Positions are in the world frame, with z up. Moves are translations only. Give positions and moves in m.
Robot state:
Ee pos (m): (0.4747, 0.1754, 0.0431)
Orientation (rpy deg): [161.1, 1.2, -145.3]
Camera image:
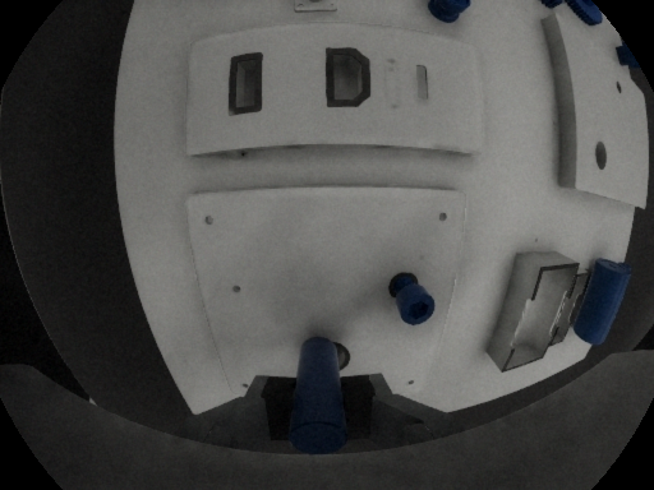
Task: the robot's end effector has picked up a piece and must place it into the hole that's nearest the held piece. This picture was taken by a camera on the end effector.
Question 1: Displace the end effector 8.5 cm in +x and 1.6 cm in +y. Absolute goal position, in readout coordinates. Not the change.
(0.5597, 0.1914, 0.0431)

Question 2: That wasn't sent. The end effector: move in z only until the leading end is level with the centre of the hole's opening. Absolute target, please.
(0.4747, 0.1754, 0.0390)
